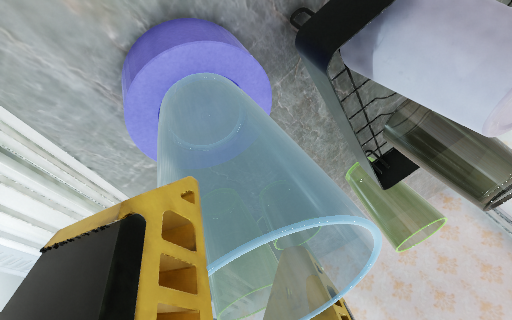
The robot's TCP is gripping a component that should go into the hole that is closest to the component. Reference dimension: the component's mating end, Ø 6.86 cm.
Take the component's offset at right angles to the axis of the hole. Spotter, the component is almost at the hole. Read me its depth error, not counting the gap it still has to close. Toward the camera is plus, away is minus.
+5.3 mm
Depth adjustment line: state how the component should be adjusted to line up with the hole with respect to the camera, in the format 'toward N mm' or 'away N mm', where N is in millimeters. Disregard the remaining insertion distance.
away 5.3 mm
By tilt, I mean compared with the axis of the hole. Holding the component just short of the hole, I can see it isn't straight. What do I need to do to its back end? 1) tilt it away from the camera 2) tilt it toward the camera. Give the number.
1
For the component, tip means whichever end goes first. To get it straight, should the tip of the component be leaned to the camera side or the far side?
Lean it 6° to the camera side.
